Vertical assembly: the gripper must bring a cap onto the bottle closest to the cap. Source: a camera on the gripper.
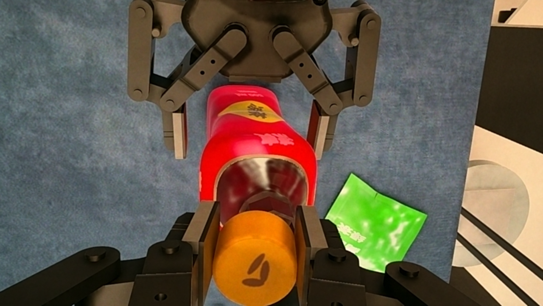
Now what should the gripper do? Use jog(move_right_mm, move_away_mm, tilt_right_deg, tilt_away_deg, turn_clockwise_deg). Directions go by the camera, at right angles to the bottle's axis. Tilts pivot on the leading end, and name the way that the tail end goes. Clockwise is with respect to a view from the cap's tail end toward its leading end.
jog(6.7, 5.7, 7, 0, 0)
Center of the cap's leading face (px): (256,245)
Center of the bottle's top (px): (271,237)
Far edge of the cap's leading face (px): (263,277)
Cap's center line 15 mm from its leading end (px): (255,268)
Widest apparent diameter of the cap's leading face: 78 px
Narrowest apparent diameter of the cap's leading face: 68 px
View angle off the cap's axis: 32°
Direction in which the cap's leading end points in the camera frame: [-0.01, -0.34, 0.94]
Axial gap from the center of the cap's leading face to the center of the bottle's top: 12.9 mm
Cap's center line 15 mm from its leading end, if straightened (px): (260,267)
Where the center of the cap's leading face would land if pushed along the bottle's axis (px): (253,229)
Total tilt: 7°
